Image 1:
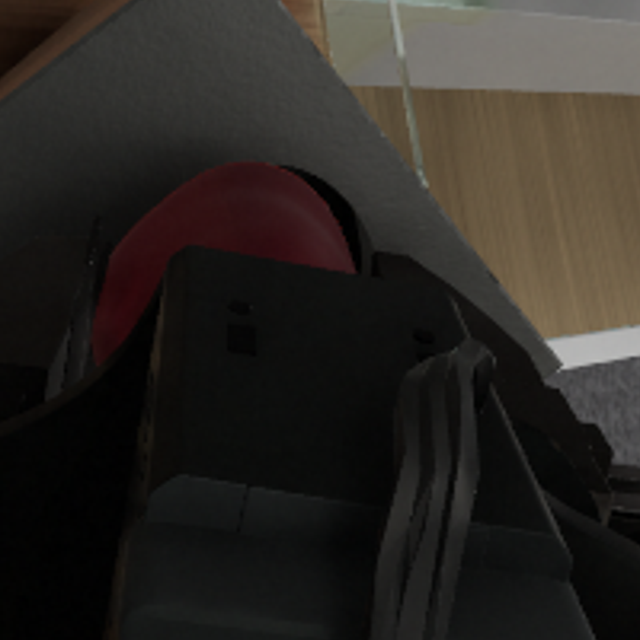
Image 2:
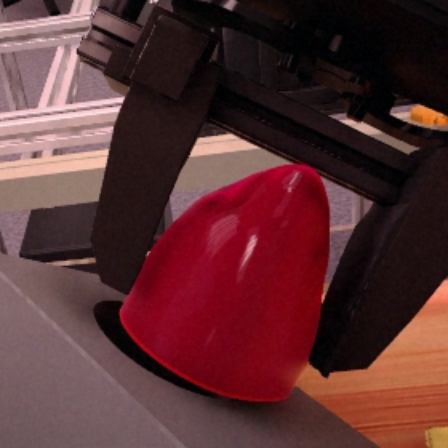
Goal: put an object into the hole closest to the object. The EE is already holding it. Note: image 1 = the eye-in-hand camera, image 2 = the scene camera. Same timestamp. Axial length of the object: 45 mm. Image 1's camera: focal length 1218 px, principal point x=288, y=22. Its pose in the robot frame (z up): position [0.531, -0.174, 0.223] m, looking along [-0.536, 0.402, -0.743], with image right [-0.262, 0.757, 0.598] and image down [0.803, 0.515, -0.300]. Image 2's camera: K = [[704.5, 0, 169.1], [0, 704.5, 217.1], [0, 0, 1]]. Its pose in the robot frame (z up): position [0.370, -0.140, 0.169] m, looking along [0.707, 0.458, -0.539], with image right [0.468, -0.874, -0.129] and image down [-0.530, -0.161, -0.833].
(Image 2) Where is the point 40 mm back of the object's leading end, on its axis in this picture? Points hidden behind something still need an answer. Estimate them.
x=286, y=184
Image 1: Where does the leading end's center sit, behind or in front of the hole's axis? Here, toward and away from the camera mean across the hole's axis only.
In front
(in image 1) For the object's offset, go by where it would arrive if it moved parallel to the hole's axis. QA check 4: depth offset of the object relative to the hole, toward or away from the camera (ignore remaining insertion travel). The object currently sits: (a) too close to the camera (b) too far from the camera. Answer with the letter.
a
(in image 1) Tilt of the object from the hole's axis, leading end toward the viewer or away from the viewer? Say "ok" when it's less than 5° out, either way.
ok
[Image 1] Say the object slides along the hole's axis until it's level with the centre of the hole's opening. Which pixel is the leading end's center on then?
x=232, y=290
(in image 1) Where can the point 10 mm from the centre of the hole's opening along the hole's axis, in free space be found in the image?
x=259, y=326
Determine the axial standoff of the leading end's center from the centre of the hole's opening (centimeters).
0.22 cm
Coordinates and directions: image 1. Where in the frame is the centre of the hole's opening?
x=255, y=304
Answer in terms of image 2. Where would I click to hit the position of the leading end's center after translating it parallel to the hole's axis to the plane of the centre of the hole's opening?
x=198, y=360
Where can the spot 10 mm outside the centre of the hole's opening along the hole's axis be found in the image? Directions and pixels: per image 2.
x=200, y=309
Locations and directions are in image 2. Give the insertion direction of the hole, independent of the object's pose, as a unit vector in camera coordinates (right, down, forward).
[-0.42, 0.90, 0.11]
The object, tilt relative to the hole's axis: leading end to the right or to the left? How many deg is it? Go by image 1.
0°
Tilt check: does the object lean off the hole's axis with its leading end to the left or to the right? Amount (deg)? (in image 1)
0°
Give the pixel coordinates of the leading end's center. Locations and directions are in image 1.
x=232, y=294
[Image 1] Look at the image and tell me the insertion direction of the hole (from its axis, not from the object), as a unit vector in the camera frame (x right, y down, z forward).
[-0.09, -0.11, 0.99]
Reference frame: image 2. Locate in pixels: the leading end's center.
x=202, y=351
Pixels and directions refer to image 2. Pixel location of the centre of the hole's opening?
x=181, y=350
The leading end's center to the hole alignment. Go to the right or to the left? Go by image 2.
Left
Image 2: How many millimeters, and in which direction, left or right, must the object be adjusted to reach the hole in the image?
4.2 mm, left
